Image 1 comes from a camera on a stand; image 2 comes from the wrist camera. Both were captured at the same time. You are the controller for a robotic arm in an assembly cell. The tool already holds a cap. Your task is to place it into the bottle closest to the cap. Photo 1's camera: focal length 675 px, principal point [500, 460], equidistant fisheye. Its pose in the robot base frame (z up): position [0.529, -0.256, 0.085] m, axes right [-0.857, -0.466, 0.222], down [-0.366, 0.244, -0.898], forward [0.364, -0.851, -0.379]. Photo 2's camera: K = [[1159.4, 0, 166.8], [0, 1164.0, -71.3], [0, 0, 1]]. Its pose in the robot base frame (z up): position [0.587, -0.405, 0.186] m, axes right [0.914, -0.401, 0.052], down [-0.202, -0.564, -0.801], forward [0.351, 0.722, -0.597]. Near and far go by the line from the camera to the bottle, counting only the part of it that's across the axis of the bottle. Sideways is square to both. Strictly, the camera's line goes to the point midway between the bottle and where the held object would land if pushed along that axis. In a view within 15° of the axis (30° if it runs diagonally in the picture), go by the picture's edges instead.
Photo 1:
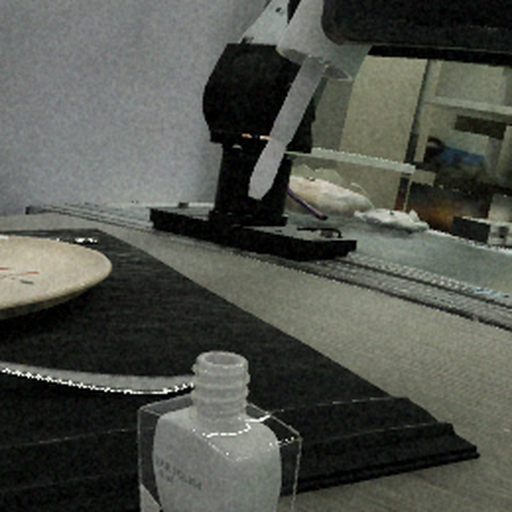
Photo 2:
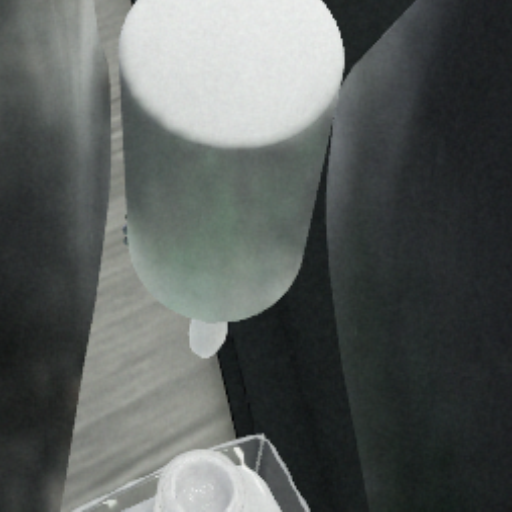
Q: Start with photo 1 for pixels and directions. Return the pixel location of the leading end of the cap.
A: [254, 197]
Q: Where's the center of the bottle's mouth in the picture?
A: [222, 358]
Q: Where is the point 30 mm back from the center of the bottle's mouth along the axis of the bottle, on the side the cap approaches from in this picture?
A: [241, 206]
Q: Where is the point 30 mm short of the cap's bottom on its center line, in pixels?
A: [321, 51]
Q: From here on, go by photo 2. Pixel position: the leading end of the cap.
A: [206, 347]
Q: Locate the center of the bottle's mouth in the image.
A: [204, 487]
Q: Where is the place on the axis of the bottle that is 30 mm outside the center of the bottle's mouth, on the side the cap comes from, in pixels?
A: [223, 346]
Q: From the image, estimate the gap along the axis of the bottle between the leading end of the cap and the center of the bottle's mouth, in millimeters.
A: 32 mm
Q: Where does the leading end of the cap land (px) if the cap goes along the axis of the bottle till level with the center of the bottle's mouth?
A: [188, 499]
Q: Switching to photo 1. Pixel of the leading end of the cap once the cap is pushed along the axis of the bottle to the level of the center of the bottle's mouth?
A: [232, 361]
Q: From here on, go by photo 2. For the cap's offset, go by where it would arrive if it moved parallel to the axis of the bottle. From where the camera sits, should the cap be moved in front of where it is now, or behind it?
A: behind
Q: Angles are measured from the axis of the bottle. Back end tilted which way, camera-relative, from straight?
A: Toward the camera.
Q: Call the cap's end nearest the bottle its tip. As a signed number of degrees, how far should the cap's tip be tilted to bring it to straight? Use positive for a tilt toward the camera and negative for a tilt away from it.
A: +13.6°
